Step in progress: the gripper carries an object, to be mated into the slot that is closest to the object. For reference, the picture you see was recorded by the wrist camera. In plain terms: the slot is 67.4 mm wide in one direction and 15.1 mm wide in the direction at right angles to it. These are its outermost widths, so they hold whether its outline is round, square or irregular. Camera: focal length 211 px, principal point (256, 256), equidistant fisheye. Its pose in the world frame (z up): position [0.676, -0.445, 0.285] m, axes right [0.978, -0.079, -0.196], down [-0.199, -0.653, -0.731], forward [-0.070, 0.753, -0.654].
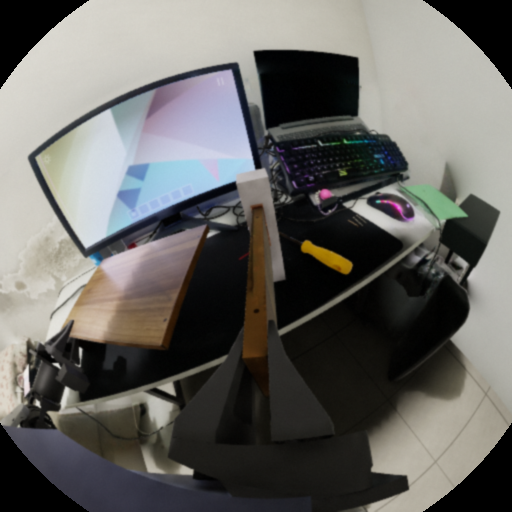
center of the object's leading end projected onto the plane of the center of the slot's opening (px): (261, 227)
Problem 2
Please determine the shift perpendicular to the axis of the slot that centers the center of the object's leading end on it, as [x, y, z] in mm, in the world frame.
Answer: [-0.1, 0.0, 0.1]
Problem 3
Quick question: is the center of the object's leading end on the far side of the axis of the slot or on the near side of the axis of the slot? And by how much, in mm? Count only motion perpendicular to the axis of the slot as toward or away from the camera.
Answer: 0 mm
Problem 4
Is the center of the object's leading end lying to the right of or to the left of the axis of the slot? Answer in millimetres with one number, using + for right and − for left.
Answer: 0
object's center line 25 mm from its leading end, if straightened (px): (264, 241)
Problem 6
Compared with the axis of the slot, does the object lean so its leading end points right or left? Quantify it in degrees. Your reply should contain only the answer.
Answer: 4° right
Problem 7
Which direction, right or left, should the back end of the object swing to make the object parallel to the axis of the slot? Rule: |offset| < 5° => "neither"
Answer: neither
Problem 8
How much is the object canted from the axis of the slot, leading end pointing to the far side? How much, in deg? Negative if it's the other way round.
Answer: 9
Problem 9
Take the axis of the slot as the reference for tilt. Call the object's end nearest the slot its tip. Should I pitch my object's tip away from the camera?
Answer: No.
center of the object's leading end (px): (262, 230)
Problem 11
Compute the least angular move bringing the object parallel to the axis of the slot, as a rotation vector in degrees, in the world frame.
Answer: [9, 0, 3]
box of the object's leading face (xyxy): [252, 207, 270, 251]
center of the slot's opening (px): (261, 227)
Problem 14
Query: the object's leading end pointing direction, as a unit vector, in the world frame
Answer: [0.06, 0.99, -0.16]
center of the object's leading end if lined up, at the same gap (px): (261, 230)
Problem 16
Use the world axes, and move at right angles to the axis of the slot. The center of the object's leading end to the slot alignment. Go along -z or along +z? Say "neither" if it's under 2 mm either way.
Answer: neither
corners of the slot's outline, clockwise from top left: (251, 207), (262, 205), (270, 244), (260, 246)
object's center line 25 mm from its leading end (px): (262, 238)
